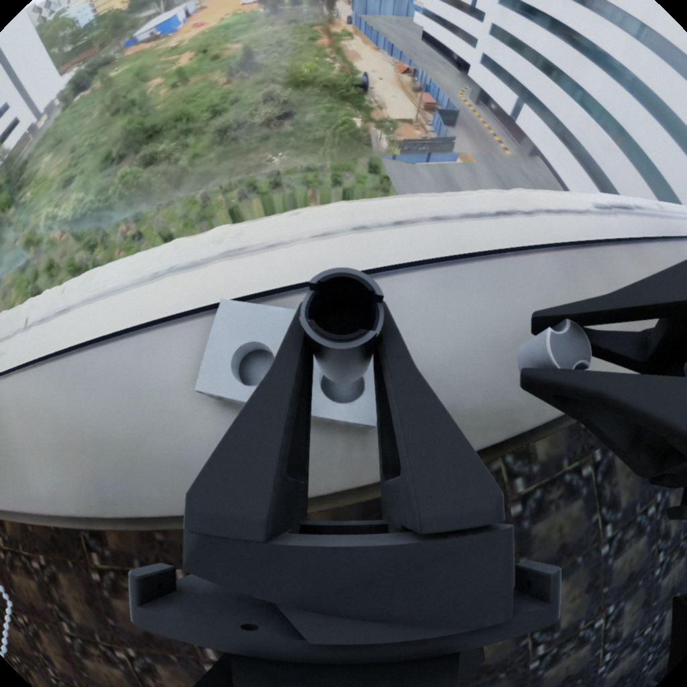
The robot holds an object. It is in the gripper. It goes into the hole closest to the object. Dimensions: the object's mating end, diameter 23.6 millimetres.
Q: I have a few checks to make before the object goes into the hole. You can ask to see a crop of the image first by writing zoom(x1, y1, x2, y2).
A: zoom(240, 230, 440, 430)
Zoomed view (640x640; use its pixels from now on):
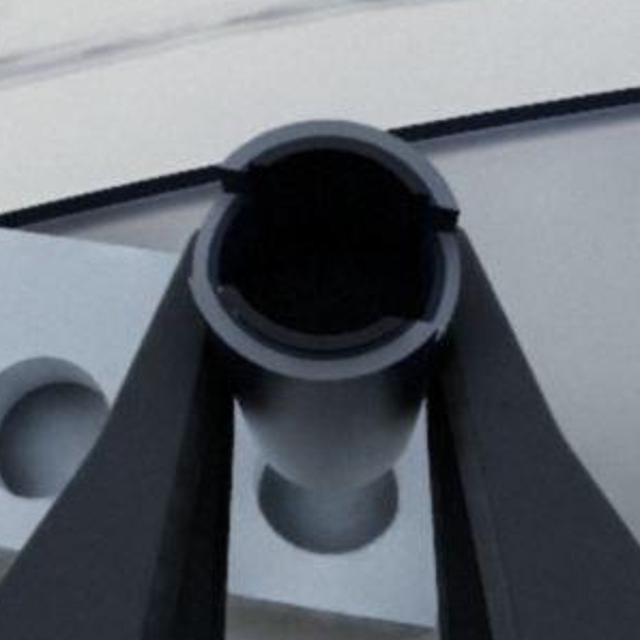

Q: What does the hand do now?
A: Swing the object's top 2° toward the top of the picture, pivoting on its leading end. Shift the object 5 mm toward the bottom of the picture. Then push it straight in.

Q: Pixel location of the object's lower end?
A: (331,409)

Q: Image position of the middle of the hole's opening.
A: (329,479)

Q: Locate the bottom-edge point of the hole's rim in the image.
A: (329,554)

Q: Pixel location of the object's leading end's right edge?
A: (415,408)

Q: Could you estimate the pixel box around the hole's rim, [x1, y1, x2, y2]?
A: [253, 405, 405, 554]

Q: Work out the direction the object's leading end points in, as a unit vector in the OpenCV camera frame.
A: [0.01, 0.27, 0.96]

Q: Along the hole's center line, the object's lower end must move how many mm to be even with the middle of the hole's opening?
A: Unclear when looking along the axis: probably 20 to 38 mm. A side view would help.

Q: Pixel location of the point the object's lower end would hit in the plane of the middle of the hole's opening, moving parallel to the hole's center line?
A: (329,448)

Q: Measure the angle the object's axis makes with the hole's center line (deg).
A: 3°
